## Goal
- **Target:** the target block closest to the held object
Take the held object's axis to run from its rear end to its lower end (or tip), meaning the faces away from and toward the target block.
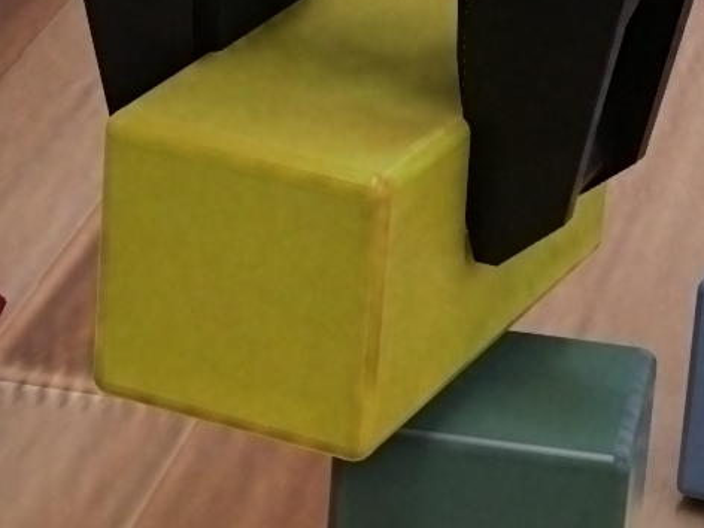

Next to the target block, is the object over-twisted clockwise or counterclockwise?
clockwise
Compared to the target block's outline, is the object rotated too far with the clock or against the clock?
with
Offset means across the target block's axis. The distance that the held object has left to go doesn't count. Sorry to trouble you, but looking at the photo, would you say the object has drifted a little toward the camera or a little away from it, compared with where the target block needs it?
away
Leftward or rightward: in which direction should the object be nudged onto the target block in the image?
Rightward
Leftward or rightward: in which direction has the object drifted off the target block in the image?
Leftward
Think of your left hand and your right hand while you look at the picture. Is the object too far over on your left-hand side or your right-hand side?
It's too far over on the left-hand side.
